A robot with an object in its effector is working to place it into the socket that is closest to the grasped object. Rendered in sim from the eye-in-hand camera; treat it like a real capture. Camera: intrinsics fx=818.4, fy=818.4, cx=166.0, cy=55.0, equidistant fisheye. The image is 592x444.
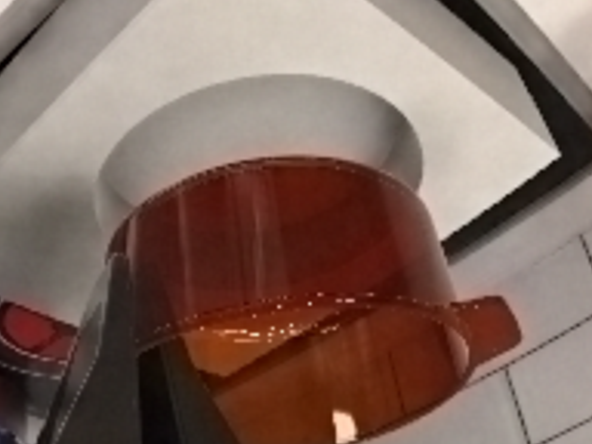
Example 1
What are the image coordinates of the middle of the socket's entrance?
(262, 198)
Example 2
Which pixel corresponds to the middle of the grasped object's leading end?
(269, 254)
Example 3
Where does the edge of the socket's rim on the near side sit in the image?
(240, 78)
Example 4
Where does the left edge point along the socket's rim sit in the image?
(99, 226)
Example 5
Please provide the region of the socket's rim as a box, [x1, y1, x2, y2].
[94, 74, 422, 290]
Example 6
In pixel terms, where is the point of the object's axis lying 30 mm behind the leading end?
(283, 363)
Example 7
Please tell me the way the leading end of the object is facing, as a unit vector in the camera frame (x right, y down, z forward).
[-0.03, -0.68, 0.73]
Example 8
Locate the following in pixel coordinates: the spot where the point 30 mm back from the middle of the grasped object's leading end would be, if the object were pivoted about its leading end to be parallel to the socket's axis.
(287, 360)
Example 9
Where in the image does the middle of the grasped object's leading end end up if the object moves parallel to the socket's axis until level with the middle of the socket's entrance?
(263, 214)
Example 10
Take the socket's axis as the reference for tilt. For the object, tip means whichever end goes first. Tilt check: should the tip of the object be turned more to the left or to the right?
left
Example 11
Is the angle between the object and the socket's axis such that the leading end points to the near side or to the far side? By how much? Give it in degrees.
near side, 2°
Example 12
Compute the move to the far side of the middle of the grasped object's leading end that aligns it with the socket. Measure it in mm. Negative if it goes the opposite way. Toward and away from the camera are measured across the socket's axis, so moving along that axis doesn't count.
-6.5
